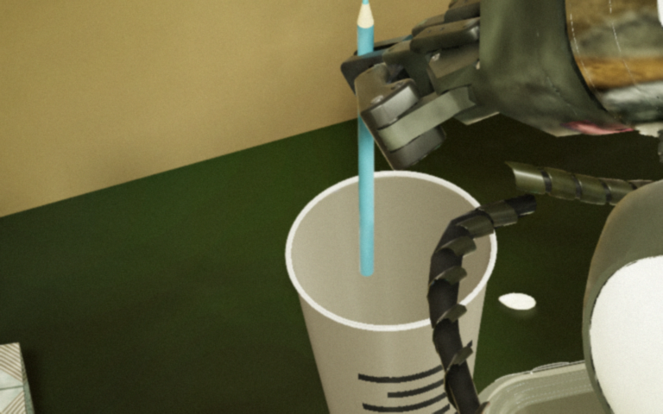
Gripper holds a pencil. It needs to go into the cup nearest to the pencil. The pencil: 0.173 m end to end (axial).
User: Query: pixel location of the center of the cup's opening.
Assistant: [390, 246]
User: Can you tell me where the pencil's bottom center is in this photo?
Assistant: [366, 271]
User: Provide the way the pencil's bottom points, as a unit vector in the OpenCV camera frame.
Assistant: [0.01, 0.66, 0.75]
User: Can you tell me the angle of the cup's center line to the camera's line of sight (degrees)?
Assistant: 41°
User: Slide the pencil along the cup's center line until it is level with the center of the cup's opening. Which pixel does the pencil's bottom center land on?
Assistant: [366, 275]
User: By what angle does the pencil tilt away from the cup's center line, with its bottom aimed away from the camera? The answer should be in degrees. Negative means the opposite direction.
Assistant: +1
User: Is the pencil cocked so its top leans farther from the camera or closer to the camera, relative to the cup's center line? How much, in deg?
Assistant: Closer, 1°
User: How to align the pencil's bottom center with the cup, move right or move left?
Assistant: Right
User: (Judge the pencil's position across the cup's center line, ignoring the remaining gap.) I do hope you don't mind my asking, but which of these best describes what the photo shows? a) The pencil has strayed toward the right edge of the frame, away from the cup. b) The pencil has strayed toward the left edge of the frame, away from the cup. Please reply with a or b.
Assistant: b
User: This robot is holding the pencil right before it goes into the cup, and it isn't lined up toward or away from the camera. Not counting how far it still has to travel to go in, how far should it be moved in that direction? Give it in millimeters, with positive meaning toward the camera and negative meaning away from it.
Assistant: -16 mm
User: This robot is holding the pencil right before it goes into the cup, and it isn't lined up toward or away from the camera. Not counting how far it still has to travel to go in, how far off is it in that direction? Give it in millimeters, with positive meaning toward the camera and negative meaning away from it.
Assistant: +16 mm
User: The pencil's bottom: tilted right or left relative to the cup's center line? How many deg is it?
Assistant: Left, 3°
